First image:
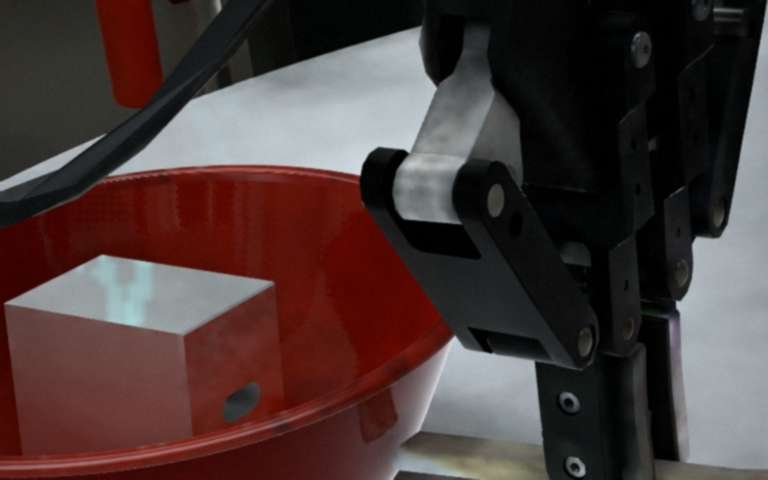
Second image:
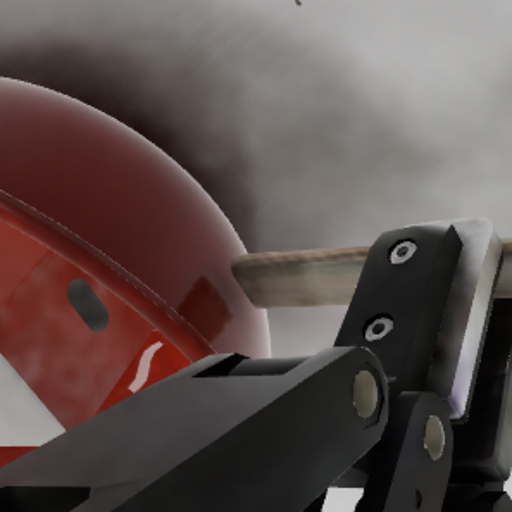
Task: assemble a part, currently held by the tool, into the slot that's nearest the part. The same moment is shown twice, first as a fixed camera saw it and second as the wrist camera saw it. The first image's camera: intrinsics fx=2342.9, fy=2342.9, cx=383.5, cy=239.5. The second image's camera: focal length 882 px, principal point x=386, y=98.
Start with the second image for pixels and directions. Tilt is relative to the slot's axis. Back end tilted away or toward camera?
toward
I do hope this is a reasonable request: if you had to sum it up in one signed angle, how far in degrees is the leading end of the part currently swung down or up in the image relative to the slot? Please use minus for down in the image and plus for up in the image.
+3°
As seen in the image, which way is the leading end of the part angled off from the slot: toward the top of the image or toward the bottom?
top
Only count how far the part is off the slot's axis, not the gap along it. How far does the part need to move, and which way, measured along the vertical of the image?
0.9 mm toward the bottom
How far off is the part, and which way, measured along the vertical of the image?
0.9 mm toward the top
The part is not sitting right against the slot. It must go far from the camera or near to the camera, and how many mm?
Near to the camera, by 3.4 mm.
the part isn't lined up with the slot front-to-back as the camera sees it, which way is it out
back, away from the camera
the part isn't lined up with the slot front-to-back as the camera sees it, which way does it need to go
forward, toward the camera
